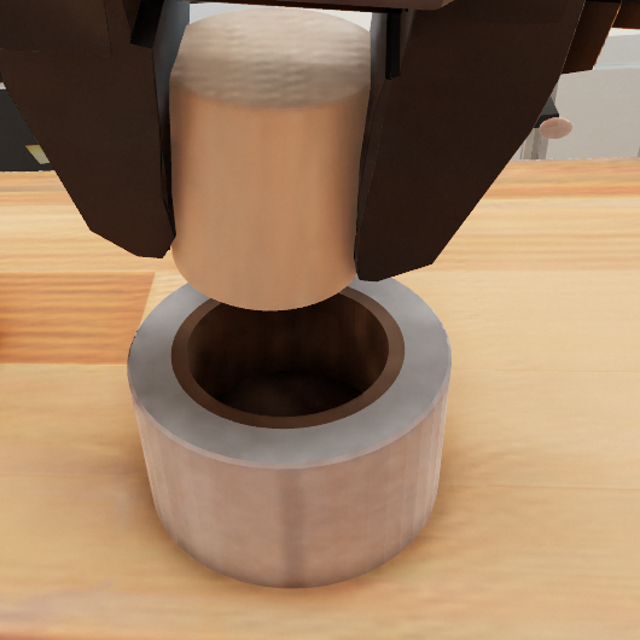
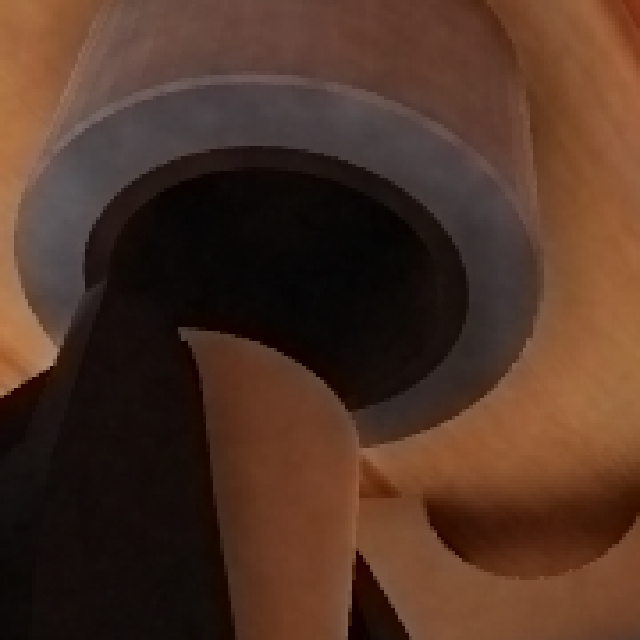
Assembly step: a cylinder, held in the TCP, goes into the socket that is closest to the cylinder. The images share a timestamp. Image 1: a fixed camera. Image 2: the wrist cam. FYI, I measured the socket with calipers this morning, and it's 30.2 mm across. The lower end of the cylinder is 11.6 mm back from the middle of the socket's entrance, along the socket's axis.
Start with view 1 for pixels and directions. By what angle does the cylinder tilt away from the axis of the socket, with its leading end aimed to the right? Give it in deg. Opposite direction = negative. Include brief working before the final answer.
Leading end at (267, 249)
30 mm back along its center line: (272, 55)
If it were straight, that would be at (255, 49)
The difference has a component of 17.3 px to the right
At about 8.03 px/mm, that's 17.3 / 8.03 = 2.2 mm
Its rear end leans asin(2.2 / 30) = 4° that way, so its leading end points to the left
So: -4
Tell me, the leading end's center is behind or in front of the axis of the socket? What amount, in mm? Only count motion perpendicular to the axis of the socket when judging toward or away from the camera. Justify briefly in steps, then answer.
View 1: leading end at (267, 249), socket at (286, 345)
View 2: leading end at (199, 443), socket at (273, 298)
Let g be the gap along the axis, d the offset away from view 1's camera, and s the offset to the right in view 1
s ≈ -2.0 mm
In view 1 it looks 14.3 mm out along the axis: 0.77 g + 0.64 d + 0.01 s = 14.3
In view 2 it looks -4.4 mm across the axis (right is positive): -0.69 d - 0.72 s = -4.4
Solving: g = 11.6 mm, d = 8.5 mm
So: Behind, 8.5 mm
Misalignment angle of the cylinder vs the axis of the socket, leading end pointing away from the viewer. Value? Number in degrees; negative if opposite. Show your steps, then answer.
If it were straight, the cylinder would be seen about 56° from end-on
It's seen about 53° from end-on
Its rear end leans 56 - 53 = 3° toward the viewer, so its leading end points away from the viewer
So: 3
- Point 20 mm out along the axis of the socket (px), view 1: (280, 231)
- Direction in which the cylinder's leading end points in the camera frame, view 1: [0.01, 0.72, 0.69]
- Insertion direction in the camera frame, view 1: [0.08, 0.76, 0.64]
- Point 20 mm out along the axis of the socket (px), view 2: (243, 484)
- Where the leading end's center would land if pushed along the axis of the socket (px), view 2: (218, 344)
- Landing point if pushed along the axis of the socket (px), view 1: (271, 311)
